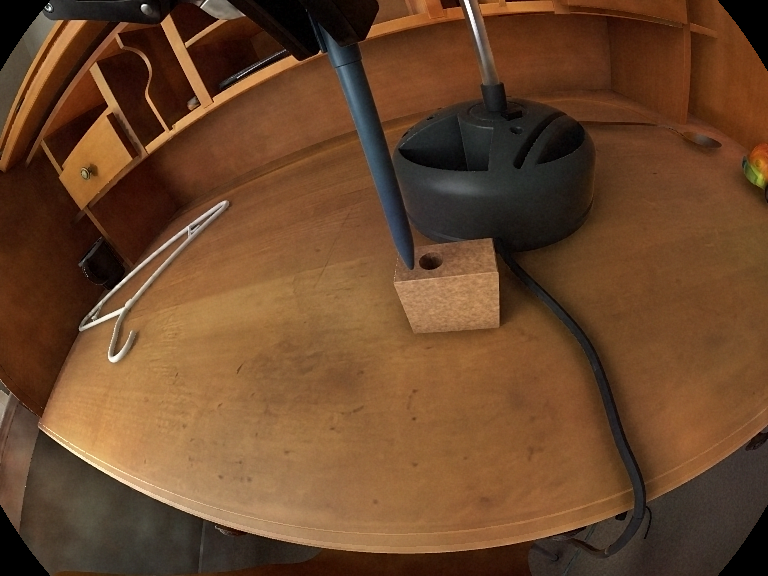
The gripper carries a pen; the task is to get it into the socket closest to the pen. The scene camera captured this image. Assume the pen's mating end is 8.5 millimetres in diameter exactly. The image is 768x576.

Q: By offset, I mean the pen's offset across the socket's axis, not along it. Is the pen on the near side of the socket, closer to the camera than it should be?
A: Yes
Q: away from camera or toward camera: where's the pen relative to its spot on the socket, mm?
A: toward camera, 5 mm
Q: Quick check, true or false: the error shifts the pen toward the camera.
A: True
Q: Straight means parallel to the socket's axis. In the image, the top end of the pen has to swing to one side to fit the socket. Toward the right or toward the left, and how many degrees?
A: Toward the left, 1.9°
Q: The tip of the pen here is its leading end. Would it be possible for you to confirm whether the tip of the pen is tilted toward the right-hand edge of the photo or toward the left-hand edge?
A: It is tilted toward the left-hand edge.
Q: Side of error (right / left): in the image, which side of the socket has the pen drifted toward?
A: Left
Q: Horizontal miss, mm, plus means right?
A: -10 mm
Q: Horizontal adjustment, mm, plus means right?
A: 10 mm
